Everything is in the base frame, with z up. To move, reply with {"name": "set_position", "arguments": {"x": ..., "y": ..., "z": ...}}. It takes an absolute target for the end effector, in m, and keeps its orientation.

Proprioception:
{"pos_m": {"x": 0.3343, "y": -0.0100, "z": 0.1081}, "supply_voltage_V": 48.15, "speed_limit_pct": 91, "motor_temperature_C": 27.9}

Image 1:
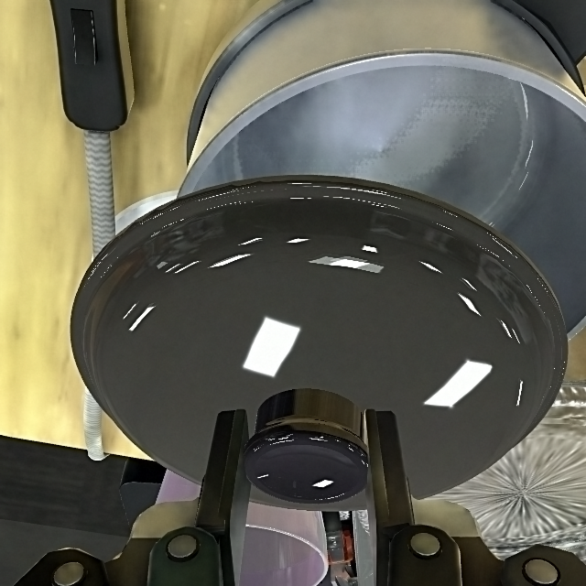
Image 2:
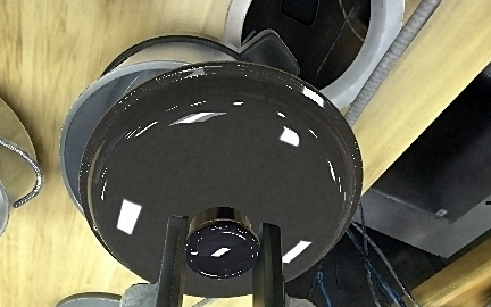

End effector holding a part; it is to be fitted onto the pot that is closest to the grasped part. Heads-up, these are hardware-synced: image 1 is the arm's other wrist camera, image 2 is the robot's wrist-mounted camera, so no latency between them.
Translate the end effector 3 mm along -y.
{"name": "set_position", "arguments": {"x": 0.3343, "y": -0.0130, "z": 0.1081}}
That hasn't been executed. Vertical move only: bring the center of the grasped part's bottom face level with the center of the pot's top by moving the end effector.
{"name": "set_position", "arguments": {"x": 0.3343, "y": -0.0100, "z": 0.0805}}
